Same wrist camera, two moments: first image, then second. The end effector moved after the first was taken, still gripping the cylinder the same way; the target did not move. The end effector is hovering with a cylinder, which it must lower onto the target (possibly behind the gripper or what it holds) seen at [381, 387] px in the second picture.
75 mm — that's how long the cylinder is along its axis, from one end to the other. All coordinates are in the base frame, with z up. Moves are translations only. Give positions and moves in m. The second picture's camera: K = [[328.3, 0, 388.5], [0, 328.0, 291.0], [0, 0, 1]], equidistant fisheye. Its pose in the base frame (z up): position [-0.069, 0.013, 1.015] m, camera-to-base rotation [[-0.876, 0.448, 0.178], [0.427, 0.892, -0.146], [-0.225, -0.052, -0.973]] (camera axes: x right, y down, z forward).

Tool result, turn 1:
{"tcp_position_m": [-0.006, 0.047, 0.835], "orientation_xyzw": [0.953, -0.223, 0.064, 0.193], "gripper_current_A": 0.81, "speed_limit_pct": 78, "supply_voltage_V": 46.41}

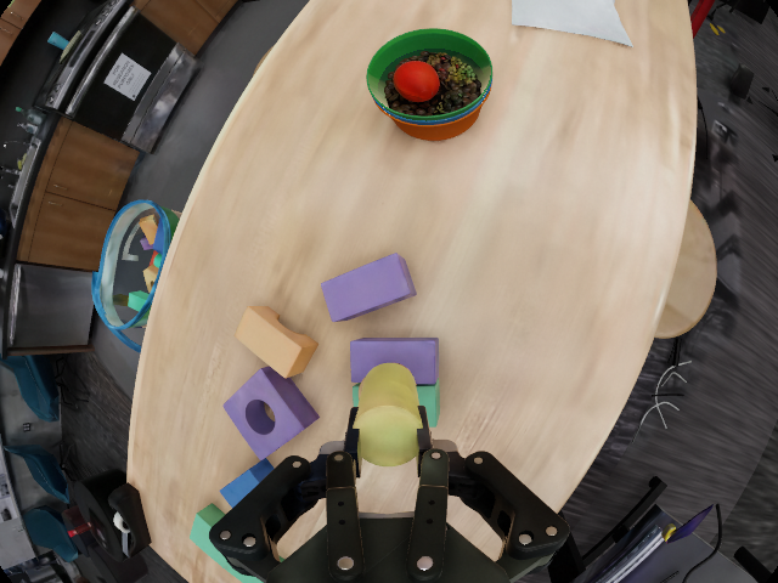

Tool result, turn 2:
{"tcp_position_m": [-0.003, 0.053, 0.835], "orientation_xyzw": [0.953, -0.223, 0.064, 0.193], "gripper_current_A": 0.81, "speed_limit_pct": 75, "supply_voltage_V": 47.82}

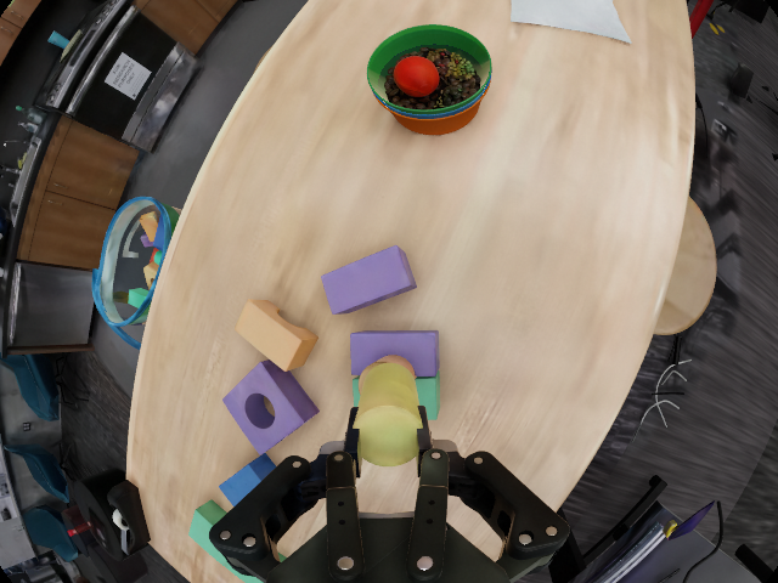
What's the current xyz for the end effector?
[-0.003, 0.053, 0.835]
